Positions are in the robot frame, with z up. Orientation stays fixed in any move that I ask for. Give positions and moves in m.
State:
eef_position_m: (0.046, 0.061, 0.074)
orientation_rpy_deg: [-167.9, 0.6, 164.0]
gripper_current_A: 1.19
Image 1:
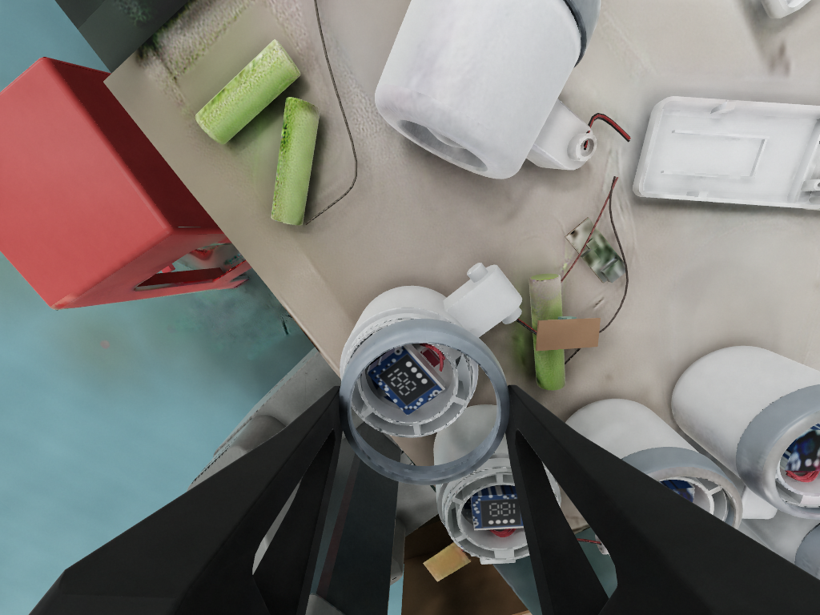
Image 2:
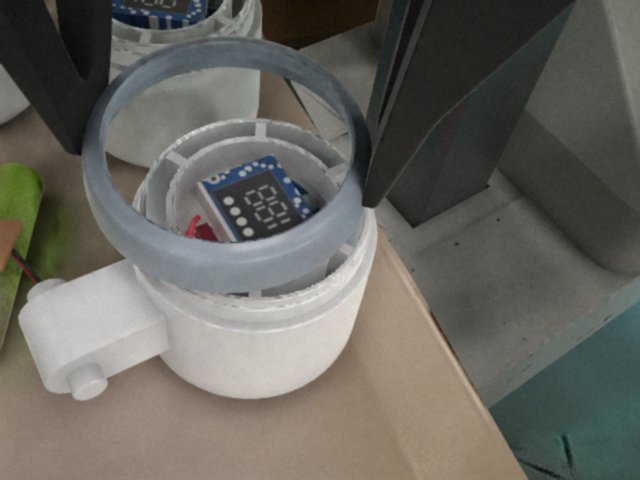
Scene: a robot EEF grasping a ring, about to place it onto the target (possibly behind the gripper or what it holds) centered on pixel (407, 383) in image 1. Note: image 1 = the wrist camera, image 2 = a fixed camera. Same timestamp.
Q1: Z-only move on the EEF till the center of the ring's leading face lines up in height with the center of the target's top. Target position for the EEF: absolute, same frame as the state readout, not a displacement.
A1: (0.046, 0.061, 0.064)

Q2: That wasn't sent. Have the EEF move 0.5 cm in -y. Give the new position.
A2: (0.046, 0.056, 0.074)

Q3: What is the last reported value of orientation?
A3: [-167.9, 0.6, 164.0]
